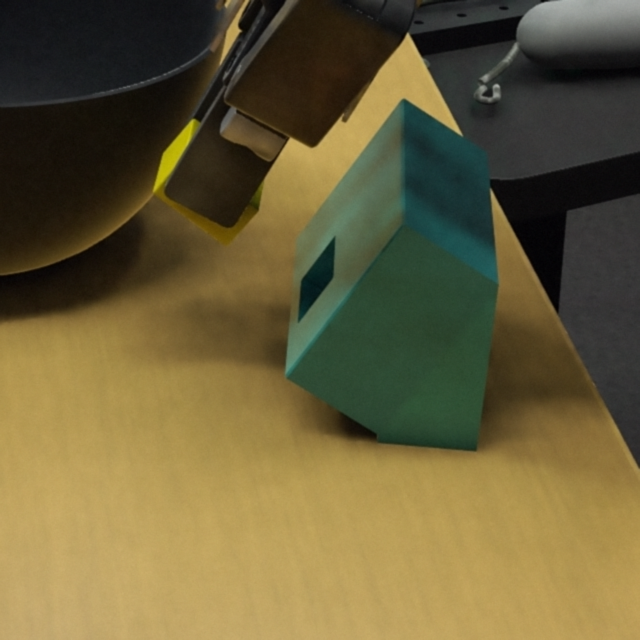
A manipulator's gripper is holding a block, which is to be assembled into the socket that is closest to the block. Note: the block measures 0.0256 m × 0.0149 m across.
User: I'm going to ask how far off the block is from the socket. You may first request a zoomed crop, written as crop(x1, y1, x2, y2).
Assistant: crop(170, 120, 470, 420)
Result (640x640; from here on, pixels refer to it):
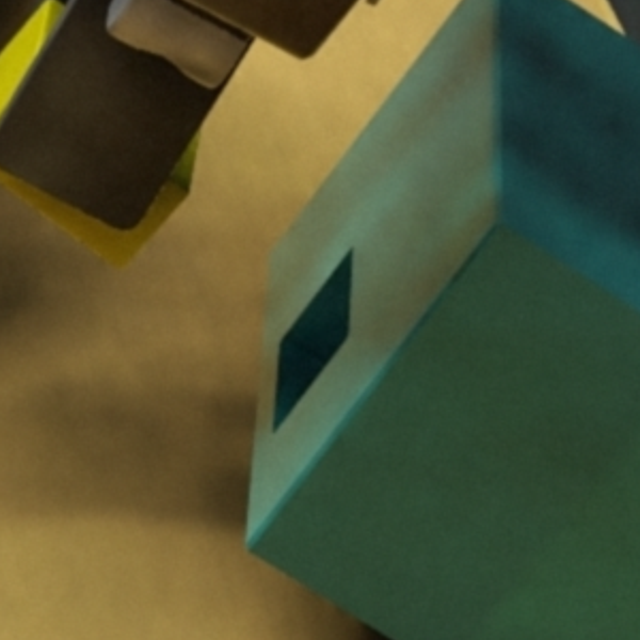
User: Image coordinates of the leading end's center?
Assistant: (164, 189)
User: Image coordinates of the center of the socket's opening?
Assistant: (313, 339)
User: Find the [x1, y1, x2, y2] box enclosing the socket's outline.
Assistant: [272, 244, 353, 436]
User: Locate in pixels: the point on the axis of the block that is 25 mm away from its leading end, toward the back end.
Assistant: (13, 78)
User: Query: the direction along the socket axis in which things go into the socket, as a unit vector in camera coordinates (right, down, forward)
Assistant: [0.83, 0.51, 0.24]
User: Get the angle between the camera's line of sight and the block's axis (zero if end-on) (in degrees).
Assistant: 78°
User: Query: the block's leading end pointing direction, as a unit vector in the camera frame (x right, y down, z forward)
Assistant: [0.78, 0.57, 0.26]
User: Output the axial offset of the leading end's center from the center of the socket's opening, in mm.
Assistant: 27 mm
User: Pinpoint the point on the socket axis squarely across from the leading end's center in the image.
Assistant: (144, 233)
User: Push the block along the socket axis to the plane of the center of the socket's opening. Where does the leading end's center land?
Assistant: (331, 295)
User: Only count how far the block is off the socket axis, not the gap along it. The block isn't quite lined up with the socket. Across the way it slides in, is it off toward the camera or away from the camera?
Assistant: away
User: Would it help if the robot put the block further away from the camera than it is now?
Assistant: No
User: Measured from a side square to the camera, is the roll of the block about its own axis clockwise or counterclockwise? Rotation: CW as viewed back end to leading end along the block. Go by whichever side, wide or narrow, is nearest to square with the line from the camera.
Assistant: clockwise
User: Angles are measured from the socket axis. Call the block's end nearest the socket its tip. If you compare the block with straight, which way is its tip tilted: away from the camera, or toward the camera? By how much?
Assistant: Away from the camera, 2 degrees
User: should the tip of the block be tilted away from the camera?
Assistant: no
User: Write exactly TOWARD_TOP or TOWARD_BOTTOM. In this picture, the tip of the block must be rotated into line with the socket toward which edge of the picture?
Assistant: TOWARD_TOP
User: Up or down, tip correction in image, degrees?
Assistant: Up 4°
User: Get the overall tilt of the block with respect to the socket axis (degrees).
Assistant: 4°
